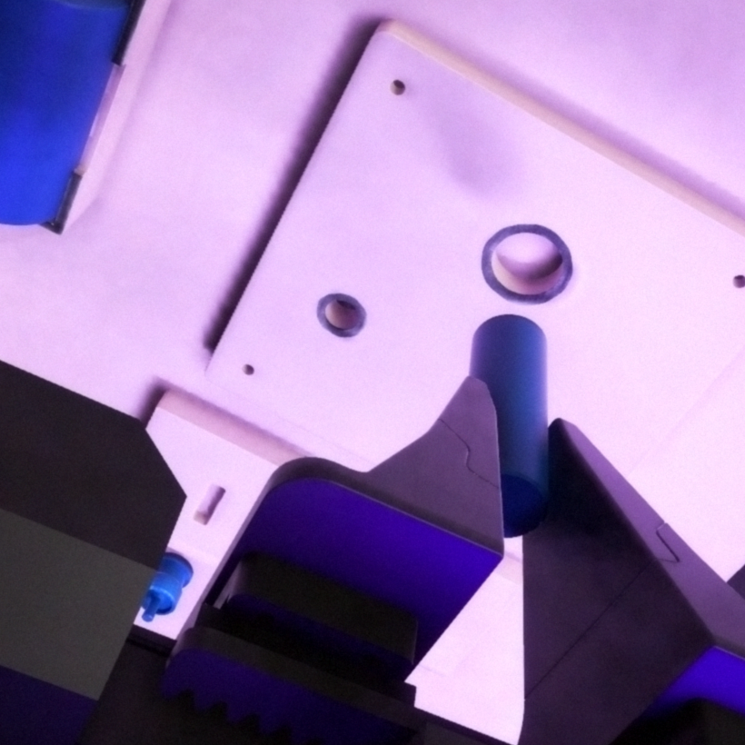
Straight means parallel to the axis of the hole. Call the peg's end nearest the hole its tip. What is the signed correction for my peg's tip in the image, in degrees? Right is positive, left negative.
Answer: 5°

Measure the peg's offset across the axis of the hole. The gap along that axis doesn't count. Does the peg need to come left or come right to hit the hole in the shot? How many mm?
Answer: Right, 1 mm
